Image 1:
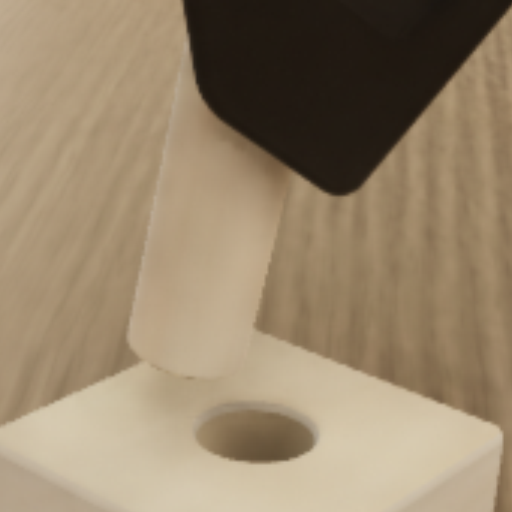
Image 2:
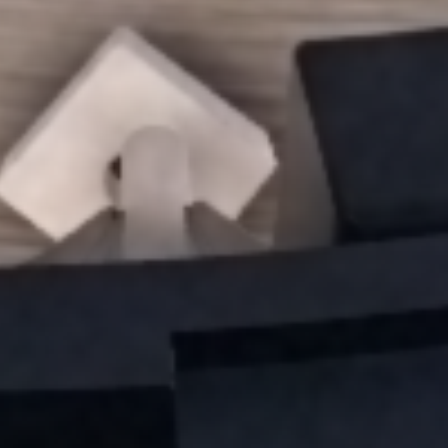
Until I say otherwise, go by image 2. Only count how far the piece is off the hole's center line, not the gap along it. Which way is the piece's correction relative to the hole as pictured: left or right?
Left
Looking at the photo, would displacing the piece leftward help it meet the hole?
Yes
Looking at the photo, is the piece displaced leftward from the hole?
No
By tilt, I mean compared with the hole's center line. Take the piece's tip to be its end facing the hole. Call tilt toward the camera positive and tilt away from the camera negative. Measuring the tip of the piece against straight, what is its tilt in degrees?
+10.9°
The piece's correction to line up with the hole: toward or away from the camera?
Away
